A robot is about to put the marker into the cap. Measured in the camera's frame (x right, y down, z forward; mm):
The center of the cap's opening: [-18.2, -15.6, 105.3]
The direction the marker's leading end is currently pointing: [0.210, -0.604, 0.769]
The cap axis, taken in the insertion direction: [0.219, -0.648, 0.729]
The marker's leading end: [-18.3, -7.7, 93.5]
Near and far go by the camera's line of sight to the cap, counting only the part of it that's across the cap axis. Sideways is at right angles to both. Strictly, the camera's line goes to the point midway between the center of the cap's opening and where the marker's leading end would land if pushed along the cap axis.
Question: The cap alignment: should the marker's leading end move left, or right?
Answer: left
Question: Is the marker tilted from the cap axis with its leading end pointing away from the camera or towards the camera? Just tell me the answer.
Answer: away
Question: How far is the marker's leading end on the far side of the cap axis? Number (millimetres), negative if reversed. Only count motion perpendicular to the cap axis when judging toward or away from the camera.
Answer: -3.3
